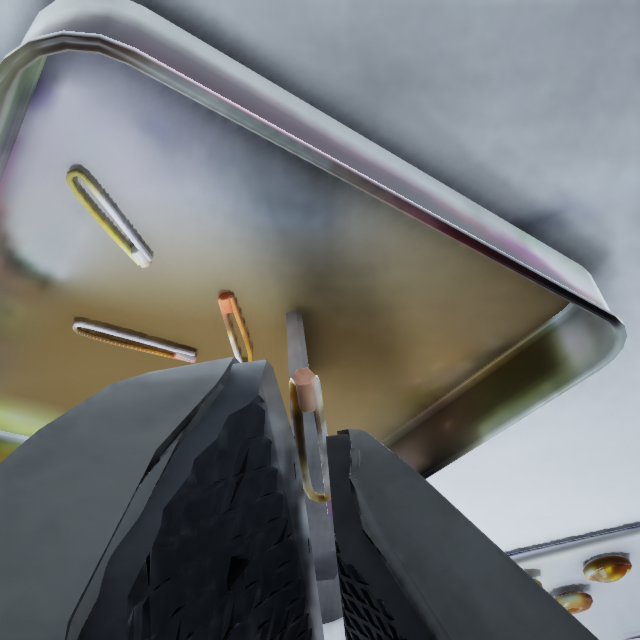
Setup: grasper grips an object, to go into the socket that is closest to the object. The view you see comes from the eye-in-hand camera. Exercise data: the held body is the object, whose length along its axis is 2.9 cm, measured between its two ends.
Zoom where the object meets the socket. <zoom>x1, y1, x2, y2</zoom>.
<zoom>200, 330, 510, 640</zoom>
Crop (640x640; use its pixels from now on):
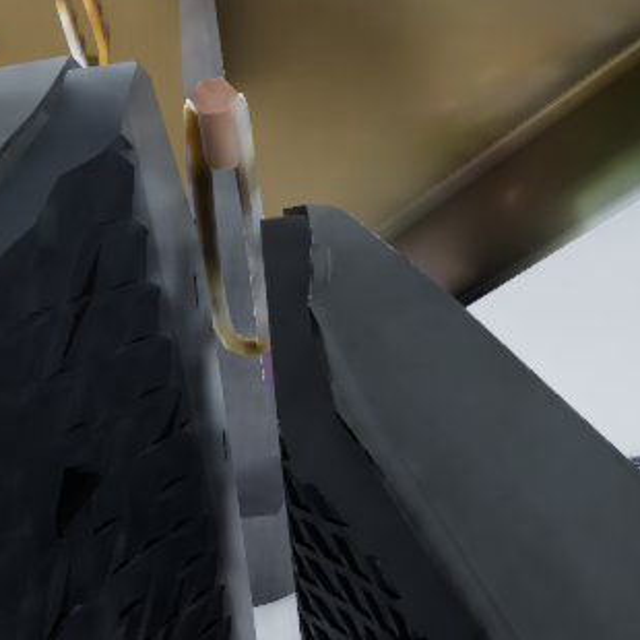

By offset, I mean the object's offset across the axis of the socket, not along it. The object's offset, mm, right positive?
2.1 mm

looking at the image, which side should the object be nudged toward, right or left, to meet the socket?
left

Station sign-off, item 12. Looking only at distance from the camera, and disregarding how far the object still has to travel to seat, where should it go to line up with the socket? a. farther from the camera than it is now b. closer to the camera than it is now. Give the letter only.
b

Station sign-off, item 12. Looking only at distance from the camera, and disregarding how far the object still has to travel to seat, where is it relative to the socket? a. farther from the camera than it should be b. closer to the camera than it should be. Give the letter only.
a

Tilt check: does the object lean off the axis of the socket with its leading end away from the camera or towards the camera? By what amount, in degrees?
0°

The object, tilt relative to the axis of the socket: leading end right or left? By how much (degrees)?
0°

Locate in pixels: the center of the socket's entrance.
(239, 488)

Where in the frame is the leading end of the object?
(251, 352)

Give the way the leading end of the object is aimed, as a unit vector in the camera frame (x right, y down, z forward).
[0.06, 0.65, 0.76]

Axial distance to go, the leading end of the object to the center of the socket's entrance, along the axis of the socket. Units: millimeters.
13.1 mm

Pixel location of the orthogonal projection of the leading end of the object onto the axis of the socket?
(227, 417)

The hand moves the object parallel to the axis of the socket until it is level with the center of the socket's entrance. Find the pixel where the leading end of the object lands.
(260, 428)
